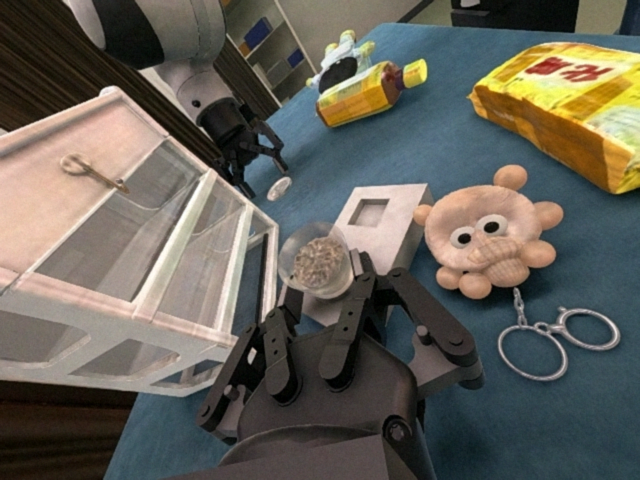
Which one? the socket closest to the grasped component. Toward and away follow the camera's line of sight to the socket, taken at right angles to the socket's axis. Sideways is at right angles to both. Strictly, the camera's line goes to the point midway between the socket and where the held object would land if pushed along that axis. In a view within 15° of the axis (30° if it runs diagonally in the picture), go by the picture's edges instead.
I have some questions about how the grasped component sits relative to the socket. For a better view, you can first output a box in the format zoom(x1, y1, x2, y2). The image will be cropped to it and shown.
zoom(270, 210, 370, 310)
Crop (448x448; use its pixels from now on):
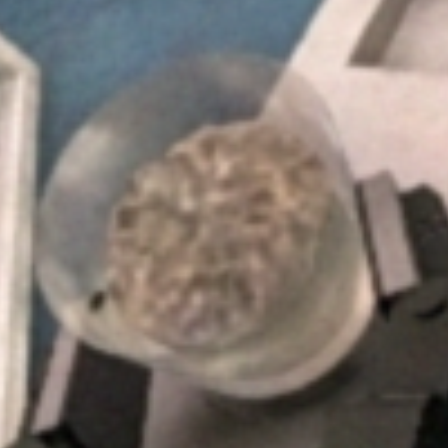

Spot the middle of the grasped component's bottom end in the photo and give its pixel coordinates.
(269, 285)

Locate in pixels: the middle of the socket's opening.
(288, 300)

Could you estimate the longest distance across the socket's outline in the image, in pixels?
246 px

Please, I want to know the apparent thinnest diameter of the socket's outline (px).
184 px

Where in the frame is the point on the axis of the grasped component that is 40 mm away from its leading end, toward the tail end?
(178, 192)

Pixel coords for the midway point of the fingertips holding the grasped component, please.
(246, 283)

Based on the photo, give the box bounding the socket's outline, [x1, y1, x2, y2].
[188, 195, 399, 419]

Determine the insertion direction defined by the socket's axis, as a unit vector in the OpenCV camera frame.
[0.55, 0.55, 0.63]

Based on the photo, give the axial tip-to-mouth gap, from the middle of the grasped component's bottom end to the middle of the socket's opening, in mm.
7.3 mm

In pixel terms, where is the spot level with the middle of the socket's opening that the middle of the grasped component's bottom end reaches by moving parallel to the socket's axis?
(288, 301)

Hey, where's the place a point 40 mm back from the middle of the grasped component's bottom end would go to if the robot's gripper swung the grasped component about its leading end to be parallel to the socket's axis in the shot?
(151, 184)

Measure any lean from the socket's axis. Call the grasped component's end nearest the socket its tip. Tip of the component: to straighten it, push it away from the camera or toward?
Toward
